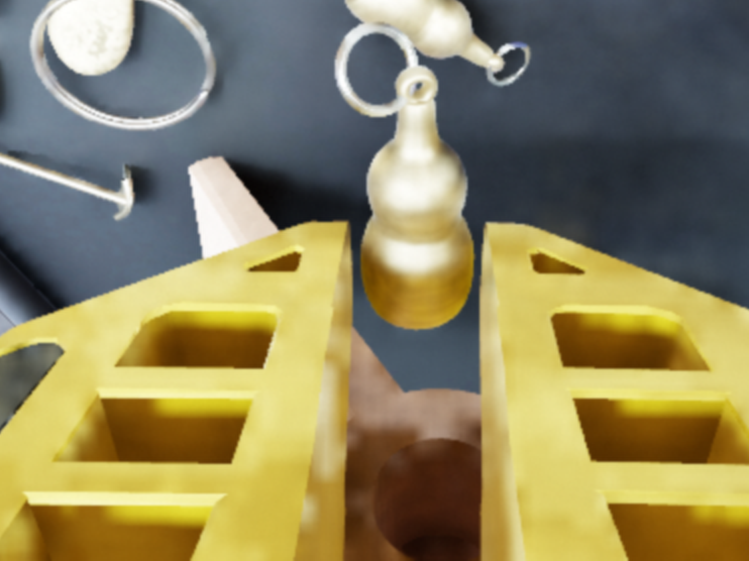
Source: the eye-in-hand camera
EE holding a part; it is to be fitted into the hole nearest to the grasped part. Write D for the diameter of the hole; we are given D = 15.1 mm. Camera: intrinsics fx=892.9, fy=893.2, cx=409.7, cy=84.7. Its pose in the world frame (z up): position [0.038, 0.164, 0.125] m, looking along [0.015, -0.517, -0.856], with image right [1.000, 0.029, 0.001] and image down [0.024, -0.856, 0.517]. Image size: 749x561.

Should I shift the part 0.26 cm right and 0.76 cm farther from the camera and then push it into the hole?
Not yet. That move goes the wrong way. Move the part 0.26 cm right and 0.76 cm closer to the camera. Then slide it straight in.
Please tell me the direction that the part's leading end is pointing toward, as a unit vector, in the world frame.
[0.04, -1.00, 0.03]
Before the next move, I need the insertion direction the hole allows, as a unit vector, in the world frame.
[0.04, -1.00, 0.00]
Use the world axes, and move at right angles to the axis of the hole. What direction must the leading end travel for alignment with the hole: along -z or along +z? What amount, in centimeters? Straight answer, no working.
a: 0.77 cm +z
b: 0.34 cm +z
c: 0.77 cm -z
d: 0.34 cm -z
a
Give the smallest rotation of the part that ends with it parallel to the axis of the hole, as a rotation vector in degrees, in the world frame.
[1, 0, 0]
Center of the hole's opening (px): (440, 497)
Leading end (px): (417, 298)
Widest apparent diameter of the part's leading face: 102 px
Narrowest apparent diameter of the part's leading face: 71 px
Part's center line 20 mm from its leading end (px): (416, 136)
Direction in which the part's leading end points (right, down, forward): [0.01, 0.87, 0.50]
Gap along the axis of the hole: 2.23 cm
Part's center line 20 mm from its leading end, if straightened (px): (416, 139)
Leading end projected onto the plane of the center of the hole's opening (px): (418, 437)
